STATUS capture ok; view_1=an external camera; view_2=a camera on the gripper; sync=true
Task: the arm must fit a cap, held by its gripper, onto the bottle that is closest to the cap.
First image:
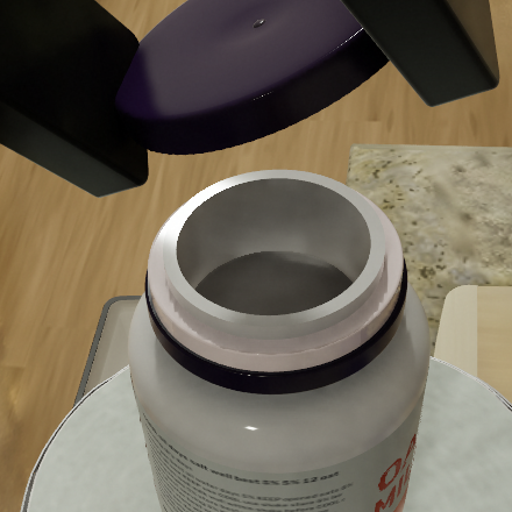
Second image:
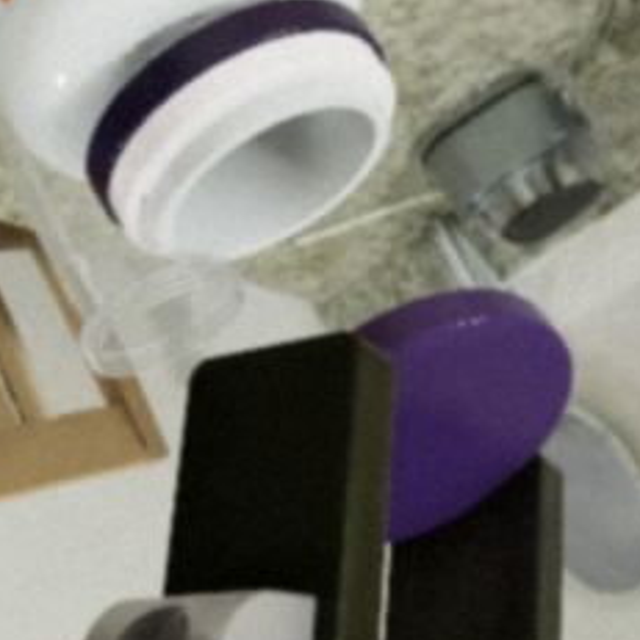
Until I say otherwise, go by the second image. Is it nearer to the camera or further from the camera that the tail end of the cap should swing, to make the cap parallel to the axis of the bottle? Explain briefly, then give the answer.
If it were straight, the cap would be seen about 79° from end-on
It's seen about 56° from end-on
Its tail end leans 79 - 56 = 23° nearer to the camera, so its leading end points further from the camera
Answer: Further
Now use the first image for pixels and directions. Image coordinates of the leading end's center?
(267, 56)
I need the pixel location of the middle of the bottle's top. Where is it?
(271, 241)
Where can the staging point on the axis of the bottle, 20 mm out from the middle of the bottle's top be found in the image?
(268, 136)
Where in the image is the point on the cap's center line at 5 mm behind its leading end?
(252, 20)
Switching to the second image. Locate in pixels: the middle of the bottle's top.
(277, 186)
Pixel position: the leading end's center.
(411, 412)
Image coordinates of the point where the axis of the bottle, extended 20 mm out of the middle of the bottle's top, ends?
(358, 321)
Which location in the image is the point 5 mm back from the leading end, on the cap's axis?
(431, 443)
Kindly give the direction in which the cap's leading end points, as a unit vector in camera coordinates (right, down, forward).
[-0.43, -0.71, 0.56]
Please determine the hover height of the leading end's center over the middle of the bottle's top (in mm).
32.7
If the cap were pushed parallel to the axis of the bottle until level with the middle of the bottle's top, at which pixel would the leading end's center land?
(277, 187)
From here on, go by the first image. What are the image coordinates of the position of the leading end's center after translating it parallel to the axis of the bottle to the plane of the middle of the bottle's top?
(272, 242)
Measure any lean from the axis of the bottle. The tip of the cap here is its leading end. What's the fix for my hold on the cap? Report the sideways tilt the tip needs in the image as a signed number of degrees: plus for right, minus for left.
-20°
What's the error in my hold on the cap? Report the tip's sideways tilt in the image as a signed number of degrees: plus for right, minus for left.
20°
